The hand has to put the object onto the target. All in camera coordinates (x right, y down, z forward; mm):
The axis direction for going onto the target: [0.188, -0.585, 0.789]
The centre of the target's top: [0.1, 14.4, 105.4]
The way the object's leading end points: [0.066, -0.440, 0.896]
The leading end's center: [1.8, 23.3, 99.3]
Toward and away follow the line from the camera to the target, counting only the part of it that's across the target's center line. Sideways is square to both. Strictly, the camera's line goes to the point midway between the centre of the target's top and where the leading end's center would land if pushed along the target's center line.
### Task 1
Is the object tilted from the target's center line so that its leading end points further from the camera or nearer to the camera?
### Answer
further

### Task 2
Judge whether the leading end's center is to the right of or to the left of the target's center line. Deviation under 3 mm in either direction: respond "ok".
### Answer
right

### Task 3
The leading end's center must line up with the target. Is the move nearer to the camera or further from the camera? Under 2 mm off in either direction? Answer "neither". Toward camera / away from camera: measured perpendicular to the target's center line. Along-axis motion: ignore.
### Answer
nearer

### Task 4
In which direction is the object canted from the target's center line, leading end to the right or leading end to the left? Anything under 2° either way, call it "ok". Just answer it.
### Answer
left
